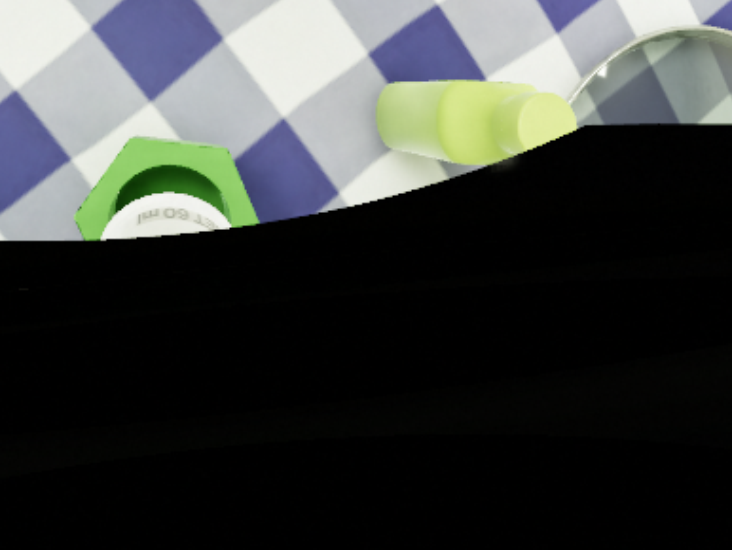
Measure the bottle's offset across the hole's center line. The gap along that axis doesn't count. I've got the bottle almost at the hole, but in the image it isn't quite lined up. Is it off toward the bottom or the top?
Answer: bottom
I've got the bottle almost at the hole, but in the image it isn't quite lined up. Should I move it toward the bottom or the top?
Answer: top
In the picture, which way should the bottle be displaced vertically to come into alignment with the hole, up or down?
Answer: Up
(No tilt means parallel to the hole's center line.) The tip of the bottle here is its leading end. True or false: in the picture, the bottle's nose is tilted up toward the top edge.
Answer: True
